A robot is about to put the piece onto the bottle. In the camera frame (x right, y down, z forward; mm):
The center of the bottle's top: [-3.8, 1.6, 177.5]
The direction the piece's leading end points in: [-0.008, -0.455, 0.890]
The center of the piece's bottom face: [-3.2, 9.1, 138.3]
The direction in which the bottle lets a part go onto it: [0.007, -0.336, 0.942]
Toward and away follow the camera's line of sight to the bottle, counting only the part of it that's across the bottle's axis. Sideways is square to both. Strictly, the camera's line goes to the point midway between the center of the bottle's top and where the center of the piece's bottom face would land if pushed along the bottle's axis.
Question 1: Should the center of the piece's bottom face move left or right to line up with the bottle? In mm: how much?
left, 0.4 mm

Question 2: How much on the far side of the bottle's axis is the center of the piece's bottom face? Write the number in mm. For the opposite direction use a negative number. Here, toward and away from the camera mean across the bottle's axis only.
-6.2

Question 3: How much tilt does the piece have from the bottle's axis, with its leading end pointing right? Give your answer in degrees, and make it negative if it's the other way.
-1

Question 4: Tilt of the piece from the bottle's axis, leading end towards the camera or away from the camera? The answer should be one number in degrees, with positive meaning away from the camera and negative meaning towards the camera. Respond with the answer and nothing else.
-7
